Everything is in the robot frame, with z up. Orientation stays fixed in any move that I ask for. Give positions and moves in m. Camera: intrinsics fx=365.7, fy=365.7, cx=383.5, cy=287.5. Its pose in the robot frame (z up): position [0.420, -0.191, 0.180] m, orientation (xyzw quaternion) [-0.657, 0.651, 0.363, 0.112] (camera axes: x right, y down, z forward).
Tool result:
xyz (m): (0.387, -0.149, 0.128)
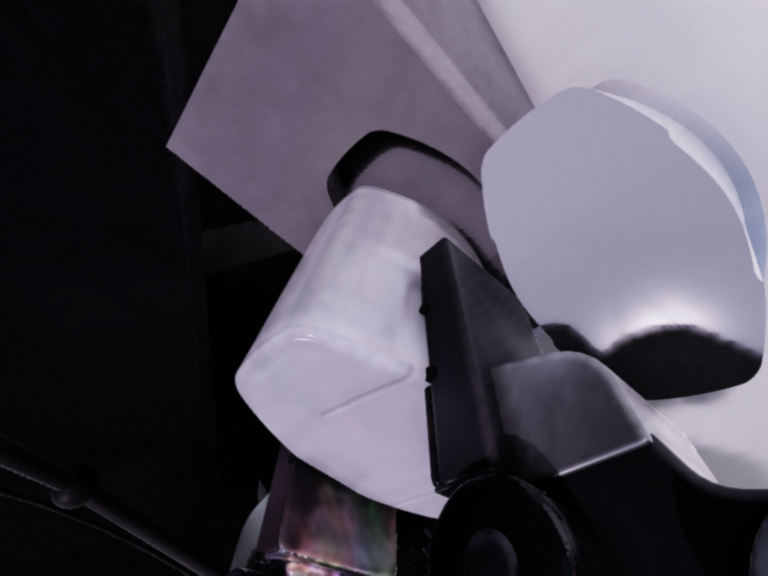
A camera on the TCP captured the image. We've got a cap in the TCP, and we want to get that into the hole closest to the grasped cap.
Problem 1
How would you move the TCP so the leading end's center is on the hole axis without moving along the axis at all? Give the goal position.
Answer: (0.391, -0.151, 0.128)
